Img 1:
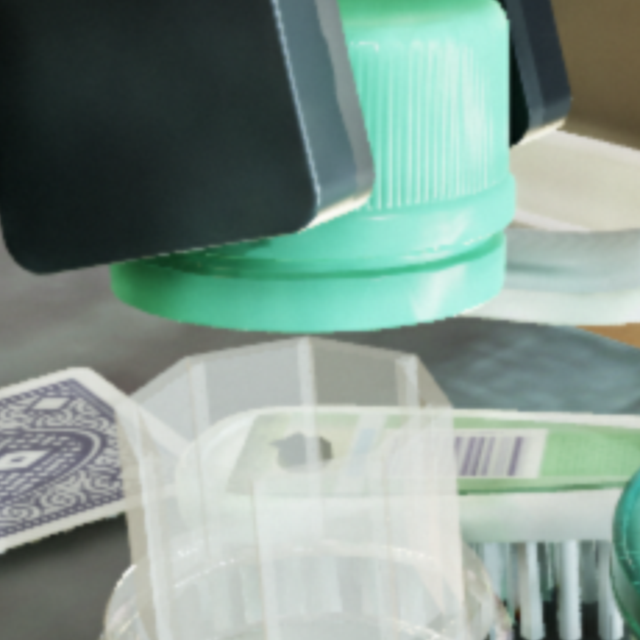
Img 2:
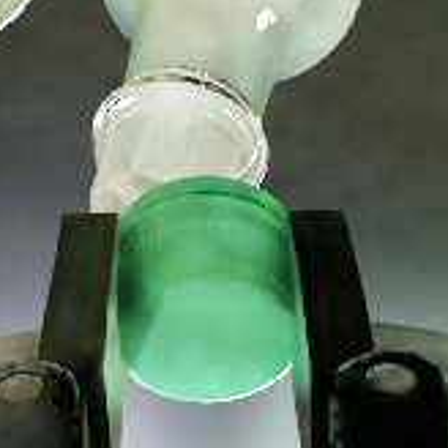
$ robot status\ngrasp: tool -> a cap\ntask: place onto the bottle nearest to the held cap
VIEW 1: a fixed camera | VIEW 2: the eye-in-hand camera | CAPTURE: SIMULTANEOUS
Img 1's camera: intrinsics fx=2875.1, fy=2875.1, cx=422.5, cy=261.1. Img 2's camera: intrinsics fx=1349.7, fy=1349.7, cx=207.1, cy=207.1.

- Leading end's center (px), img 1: (307, 284)
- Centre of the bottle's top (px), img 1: (281, 406)
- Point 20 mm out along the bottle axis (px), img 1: (254, 100)
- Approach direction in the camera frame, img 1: [0.06, 0.92, 0.38]
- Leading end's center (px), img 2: (205, 244)
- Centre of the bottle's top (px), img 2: (158, 223)
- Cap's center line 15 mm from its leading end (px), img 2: (206, 323)
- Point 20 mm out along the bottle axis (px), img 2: (130, 326)
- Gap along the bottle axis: 4.9 mm
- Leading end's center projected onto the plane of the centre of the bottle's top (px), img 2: (210, 220)
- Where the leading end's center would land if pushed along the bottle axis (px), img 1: (313, 354)
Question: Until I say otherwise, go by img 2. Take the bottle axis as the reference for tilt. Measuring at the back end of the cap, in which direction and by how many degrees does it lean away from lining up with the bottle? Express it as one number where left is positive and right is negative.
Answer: -10°
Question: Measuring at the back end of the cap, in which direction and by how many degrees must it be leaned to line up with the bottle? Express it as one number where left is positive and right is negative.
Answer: +10°
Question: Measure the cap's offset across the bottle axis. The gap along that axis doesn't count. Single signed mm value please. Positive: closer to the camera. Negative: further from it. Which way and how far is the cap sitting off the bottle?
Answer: 3.1
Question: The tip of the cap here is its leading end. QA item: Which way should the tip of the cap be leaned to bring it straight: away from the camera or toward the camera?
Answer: The tip should be leaned 3° toward the camera.
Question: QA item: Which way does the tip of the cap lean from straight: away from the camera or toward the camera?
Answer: The tip leans 3° away from the camera.
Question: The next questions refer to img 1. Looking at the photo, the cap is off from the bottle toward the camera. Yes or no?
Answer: No
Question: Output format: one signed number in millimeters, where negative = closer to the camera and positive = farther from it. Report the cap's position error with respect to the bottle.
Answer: 7.3
